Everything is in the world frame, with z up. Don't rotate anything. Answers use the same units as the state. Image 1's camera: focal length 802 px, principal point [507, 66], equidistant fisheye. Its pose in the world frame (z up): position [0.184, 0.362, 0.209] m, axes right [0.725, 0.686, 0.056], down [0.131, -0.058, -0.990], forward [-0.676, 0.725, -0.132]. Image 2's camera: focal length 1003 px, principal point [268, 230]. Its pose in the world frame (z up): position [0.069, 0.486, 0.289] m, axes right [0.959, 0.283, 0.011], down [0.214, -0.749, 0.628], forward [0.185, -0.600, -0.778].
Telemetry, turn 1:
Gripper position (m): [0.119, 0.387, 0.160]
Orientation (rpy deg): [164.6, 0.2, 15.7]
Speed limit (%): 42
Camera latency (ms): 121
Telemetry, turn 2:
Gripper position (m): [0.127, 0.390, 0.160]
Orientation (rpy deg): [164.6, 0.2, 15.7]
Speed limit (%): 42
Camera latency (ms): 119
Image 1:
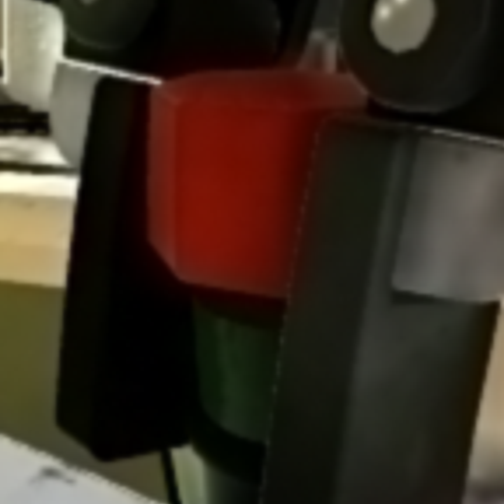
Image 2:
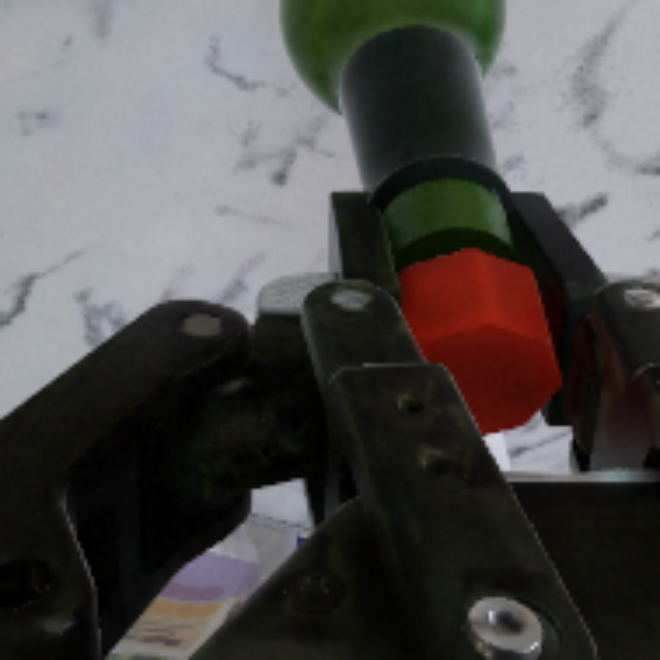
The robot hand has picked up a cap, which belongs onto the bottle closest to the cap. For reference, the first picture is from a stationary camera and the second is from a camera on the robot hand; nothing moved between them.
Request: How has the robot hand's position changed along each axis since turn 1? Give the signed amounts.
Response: [0.008, 0.003, 0.000]
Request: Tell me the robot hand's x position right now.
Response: 0.127
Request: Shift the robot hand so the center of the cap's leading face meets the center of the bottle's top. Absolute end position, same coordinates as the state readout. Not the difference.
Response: [0.126, 0.392, 0.155]
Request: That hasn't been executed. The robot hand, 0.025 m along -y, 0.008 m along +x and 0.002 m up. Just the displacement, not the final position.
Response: [0.008, -0.025, 0.002]
